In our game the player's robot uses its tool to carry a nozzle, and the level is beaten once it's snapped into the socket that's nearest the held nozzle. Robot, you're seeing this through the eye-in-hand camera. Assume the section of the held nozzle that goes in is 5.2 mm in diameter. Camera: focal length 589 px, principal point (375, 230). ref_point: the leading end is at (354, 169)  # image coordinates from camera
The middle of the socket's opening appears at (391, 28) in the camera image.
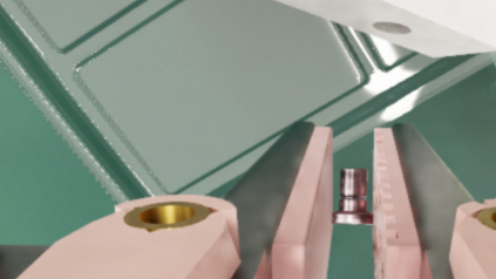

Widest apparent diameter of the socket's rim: 39 px
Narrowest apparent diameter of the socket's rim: 11 px
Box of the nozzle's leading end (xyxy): [340, 167, 367, 170]
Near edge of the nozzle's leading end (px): (354, 167)
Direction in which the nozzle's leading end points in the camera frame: [0.03, -1.00, 0.00]
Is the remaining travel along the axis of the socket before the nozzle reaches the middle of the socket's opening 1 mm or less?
No
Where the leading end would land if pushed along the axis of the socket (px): (374, 30)
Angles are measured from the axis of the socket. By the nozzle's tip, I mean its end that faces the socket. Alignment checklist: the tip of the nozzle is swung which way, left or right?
left
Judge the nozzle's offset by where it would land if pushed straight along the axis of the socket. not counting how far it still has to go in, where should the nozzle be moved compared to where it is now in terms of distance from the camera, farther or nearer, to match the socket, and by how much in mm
nearer, 3 mm
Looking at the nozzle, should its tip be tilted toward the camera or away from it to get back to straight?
toward
